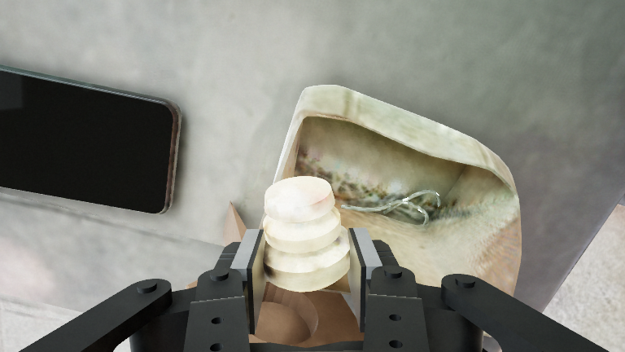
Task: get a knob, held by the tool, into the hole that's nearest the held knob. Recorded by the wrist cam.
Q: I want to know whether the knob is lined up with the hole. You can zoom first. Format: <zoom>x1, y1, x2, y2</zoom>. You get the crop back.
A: <zoom>170, 122, 400, 352</zoom>
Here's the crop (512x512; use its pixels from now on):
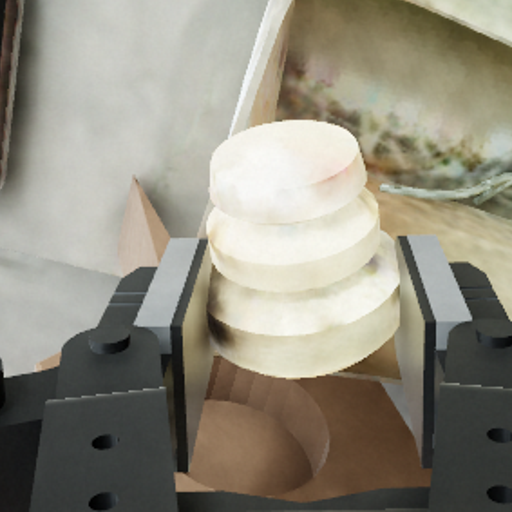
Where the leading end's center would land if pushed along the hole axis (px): (247, 503)
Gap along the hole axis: 44.8 mm
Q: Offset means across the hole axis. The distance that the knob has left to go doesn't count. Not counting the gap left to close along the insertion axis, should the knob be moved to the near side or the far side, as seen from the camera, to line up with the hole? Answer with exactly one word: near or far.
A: far
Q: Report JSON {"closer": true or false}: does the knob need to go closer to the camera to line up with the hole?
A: {"closer": false}
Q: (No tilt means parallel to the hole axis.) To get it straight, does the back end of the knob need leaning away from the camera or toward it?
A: Away from the camera
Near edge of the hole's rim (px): (216, 491)
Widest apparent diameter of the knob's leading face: 173 px
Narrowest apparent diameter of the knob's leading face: 109 px
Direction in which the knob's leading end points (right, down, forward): [0.10, 0.90, 0.42]
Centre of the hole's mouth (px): (240, 421)
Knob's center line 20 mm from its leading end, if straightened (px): (336, 232)
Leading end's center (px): (306, 325)
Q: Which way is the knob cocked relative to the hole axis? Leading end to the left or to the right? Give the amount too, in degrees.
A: 20° right
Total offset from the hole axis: 21.8 mm
